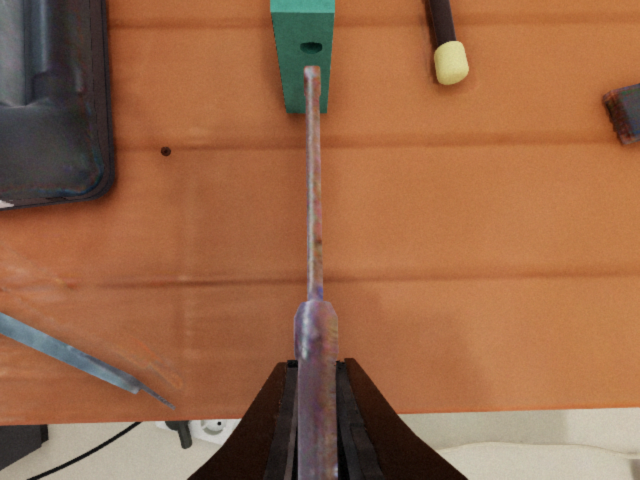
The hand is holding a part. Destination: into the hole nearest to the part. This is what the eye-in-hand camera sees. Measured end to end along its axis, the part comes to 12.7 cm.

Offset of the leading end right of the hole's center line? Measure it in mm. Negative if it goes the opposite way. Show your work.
Leading end at [311, 67], hole at [311, 48]
Gap along the axis ≈ 7.6 mm
Pushed straight in, it lands at [311, 45]
Its miss has a component of 0.7 px right
Scale that way ≈ 3.13 px/mm
Offset = 0.7 / 3.13 = 0.2 mm
So: 0.2
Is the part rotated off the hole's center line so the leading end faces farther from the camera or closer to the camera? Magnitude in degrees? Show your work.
If it were straight, the part would be seen about 57° from end-on
It's seen about 51° from end-on
Its tail end leans 57 - 51 = 6° closer to the camera, so its leading end points farther from the camera
So: Farther, 6°
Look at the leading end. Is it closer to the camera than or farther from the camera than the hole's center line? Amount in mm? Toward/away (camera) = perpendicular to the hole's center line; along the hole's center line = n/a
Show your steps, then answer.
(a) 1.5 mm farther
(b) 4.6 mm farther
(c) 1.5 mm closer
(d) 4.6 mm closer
Leading end at [311, 67], hole at [311, 48]
Gap along the axis ≈ 7.6 mm
Pushed straight in, it lands at [311, 45]
Its miss has a component of 3.1 px closer to the camera
Scale that way ≈ 2.04 px/mm
Offset = 3.1 / 2.04 = 1.5 mm
So: c
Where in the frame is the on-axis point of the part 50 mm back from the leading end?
[314, 219]
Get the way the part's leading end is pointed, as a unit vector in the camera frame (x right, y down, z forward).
[-0.02, -0.97, 0.24]
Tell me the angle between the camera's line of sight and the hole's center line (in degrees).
55°
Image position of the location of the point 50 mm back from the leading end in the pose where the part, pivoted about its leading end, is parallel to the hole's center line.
[312, 224]
